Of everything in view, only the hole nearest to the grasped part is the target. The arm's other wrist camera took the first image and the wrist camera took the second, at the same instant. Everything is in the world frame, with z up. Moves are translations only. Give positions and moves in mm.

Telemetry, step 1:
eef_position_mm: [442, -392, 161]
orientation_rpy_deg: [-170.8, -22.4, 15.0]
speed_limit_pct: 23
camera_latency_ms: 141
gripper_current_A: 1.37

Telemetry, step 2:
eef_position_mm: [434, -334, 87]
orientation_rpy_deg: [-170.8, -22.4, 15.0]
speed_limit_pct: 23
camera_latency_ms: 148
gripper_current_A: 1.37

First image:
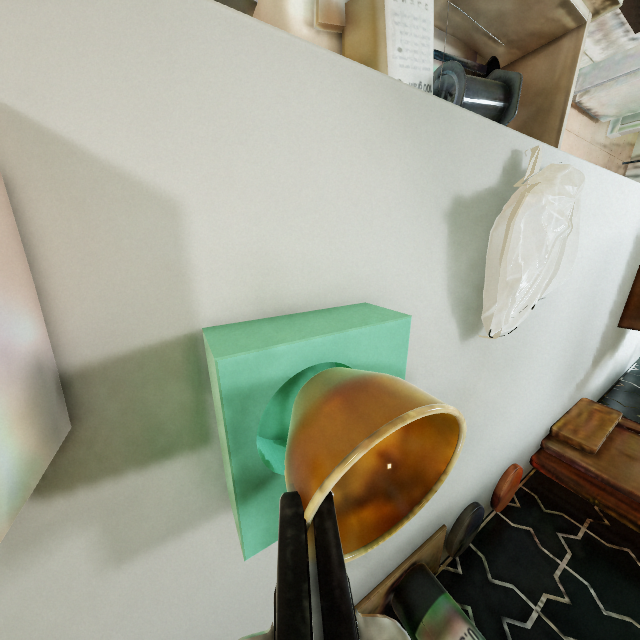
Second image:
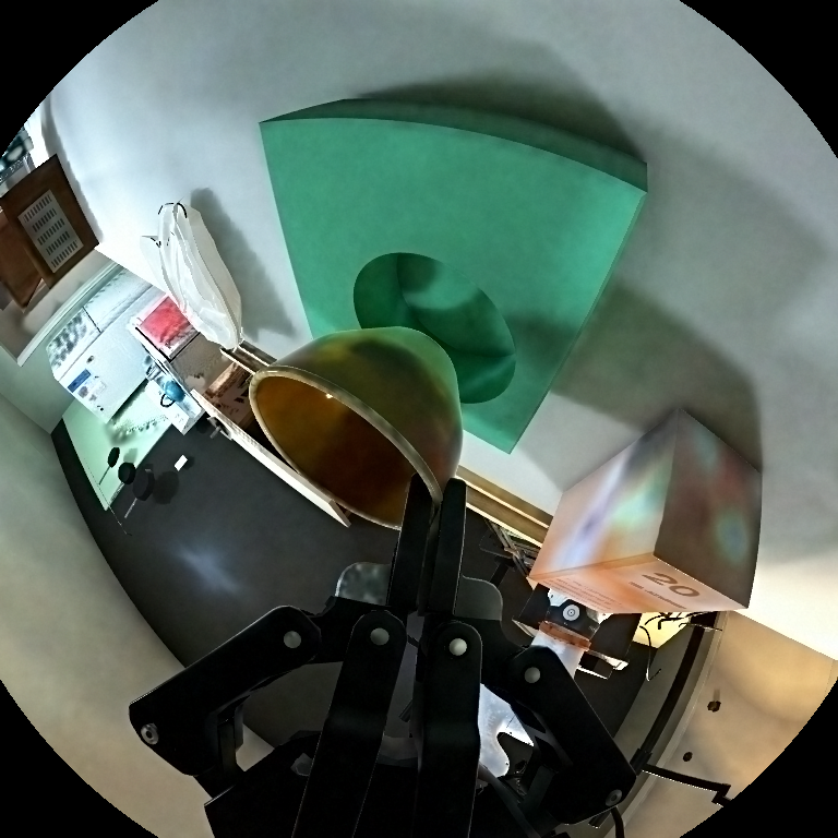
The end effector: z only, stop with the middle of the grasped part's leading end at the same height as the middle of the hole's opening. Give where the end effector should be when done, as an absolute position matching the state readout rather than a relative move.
[434, -334, 84]
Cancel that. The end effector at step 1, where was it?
[442, -392, 161]
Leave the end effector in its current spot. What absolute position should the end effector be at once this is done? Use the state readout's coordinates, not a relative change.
[434, -334, 87]
